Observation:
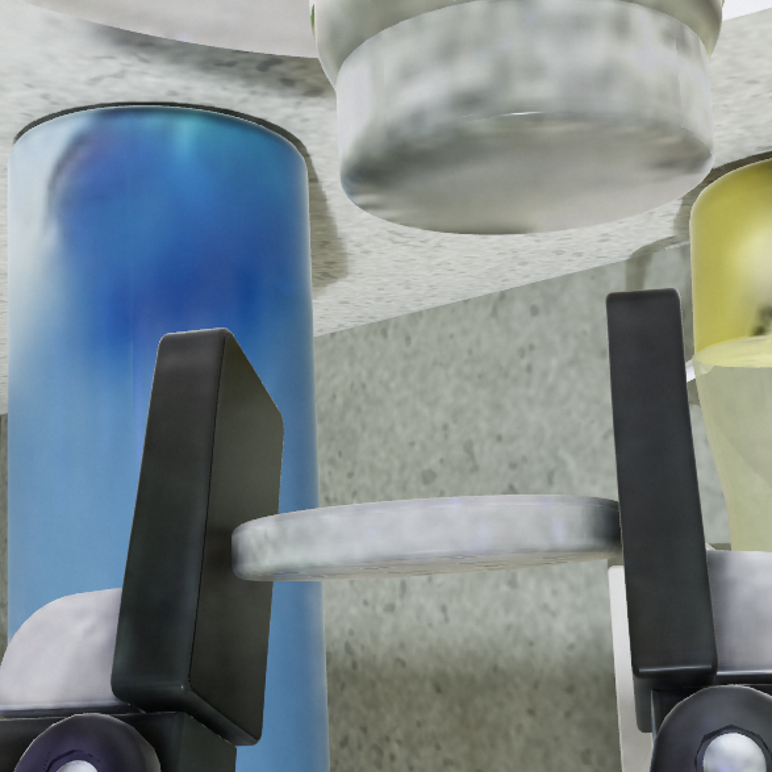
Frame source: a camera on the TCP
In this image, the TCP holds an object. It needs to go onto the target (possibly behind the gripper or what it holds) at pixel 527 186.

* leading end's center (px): (430, 517)
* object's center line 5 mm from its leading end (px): (433, 568)
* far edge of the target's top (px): (522, 237)
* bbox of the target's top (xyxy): [342, 117, 716, 238]
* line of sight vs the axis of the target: 72°
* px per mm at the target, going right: 9.1
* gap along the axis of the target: 35.8 mm
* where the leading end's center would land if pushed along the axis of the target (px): (413, 171)

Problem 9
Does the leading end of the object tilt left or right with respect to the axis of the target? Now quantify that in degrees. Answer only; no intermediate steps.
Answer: left, 1°

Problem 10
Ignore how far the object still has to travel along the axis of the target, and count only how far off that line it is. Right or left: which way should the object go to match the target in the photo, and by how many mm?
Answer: Right, 12.1 mm

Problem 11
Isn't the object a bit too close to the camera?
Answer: Yes

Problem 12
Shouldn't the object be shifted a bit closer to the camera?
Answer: No

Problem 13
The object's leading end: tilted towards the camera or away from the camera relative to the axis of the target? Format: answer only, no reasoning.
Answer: away

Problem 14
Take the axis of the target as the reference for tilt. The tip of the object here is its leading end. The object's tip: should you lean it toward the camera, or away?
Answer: toward
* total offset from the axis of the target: 14.1 mm
